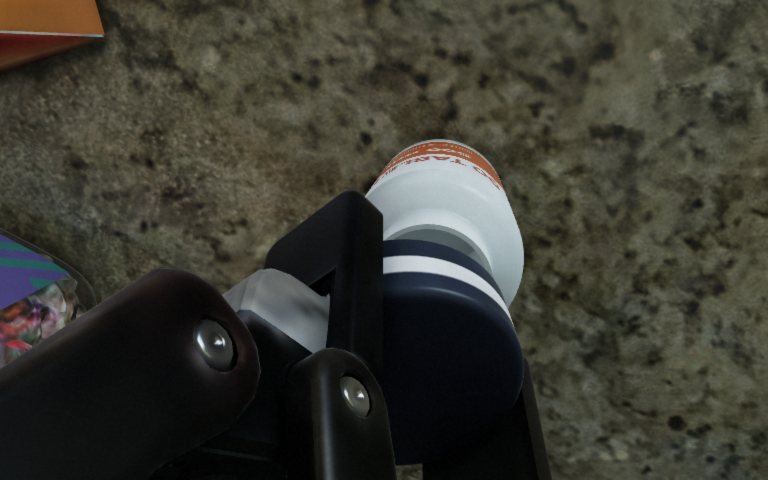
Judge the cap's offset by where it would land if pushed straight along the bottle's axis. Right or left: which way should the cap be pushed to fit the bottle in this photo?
It should be pushed to the right.

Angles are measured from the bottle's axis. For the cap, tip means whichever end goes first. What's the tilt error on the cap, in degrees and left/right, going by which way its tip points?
12.2° left

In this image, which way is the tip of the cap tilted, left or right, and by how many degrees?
Left, 12.2 degrees

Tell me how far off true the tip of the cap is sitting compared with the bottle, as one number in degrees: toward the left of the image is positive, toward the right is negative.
12.2°

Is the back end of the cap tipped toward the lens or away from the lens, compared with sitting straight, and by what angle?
Away from the lens, 16.1°

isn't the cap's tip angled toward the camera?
yes

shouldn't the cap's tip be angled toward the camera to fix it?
no

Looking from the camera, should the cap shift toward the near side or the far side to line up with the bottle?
Far side

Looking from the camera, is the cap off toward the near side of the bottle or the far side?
Near side

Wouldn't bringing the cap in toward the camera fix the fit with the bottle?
No
